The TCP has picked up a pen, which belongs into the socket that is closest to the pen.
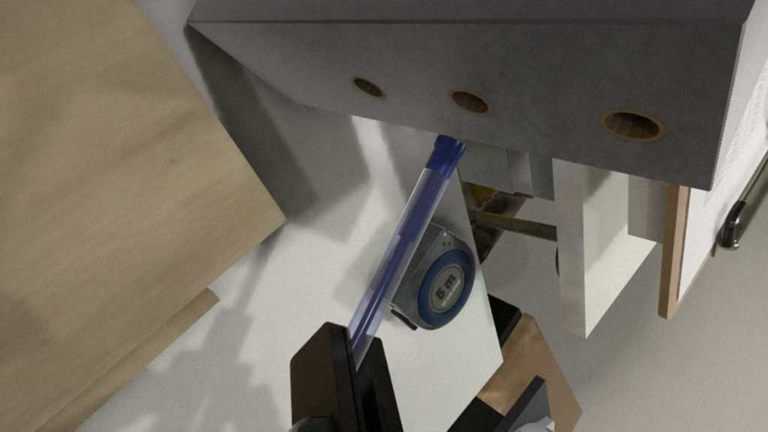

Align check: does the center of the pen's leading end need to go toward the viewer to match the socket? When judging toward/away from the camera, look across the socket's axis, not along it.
Yes

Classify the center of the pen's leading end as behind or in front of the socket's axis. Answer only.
Behind

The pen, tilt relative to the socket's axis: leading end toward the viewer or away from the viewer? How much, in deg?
Toward, 4°

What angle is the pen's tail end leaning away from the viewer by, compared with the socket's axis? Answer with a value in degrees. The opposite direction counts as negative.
4
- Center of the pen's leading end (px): (452, 141)
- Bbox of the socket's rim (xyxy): [451, 91, 488, 113]
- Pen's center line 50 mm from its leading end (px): (375, 302)
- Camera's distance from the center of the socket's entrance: 11.7 cm
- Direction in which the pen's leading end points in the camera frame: [0.43, -0.90, -0.01]
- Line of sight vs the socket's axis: 67°
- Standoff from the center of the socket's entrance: 10 mm
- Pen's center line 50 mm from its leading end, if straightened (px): (374, 304)
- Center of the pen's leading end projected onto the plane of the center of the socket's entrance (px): (467, 109)
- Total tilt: 4°
